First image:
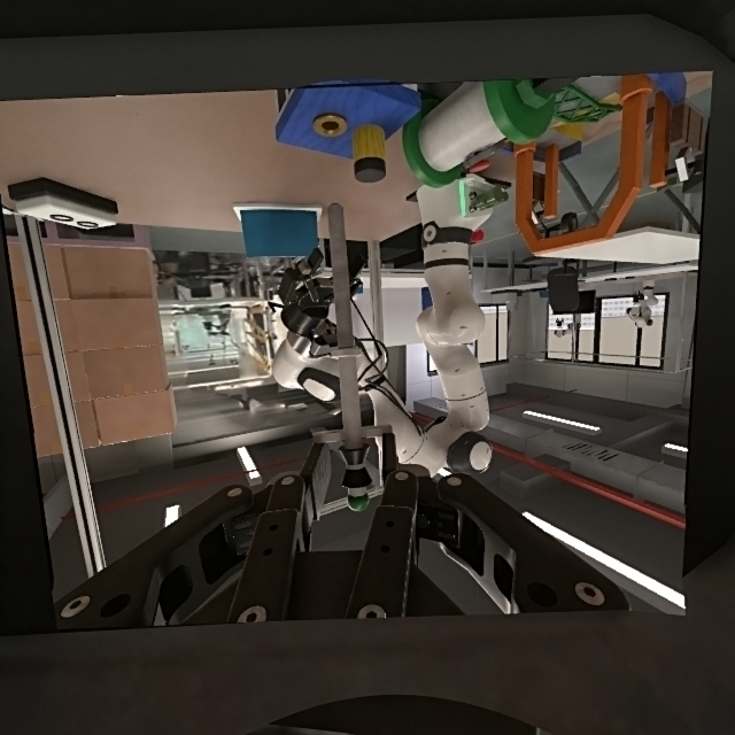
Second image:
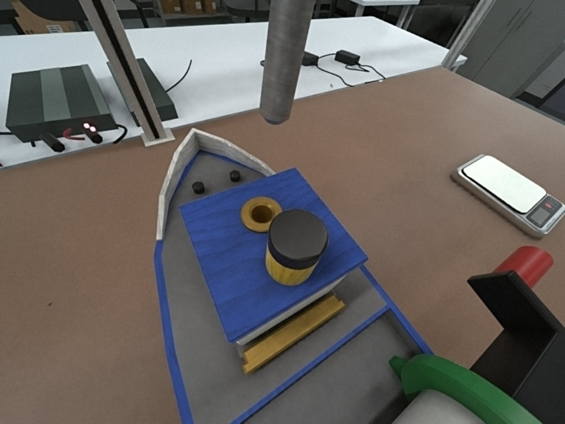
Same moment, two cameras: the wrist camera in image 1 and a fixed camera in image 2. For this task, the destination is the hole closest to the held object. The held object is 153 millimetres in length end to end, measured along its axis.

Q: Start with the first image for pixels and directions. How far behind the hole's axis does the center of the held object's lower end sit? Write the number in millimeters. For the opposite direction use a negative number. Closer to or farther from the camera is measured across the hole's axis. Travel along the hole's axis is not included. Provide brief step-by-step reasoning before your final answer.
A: The first image: leading end at (334, 205), hole at (330, 127)
The second image: leading end at (273, 120), hole at (262, 212)
Let g be the gap along the axis, d the offset away from the first image's camera, and s the offset to the right in the first image
s ≈ -0.3 mm
In the first image it looks 31.0 mm out along the axis: 0.88 g + 0.47 d = 31.0
In the second image it looks 24.2 mm out along the axis: 0.57 g - 0.68 d - 0.47 s = 24.2
Solving: g = 37.4 mm, d = -4.0 mm
Final answer: -4.0

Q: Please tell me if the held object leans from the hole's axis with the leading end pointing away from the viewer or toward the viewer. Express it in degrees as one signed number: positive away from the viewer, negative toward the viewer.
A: 8

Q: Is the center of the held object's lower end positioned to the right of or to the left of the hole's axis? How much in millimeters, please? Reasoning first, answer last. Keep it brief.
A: Leading end at (334, 205), hole at (330, 127)
Gap along the axis ≈ 37.4 mm
Pushed straight in, it lands at (329, 122)
Its miss has a component of 0.6 px to the left
Scale that way ≈ 2.06 px/mm
Offset = 0.6 / 2.06 = 0.3 mm
Final answer: Left, 0.3 mm
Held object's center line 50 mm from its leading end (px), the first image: (342, 305)
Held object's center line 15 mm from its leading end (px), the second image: (284, 51)
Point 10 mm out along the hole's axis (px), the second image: (262, 196)
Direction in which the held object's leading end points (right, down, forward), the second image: [-0.19, 0.65, 0.73]
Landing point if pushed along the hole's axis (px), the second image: (267, 205)
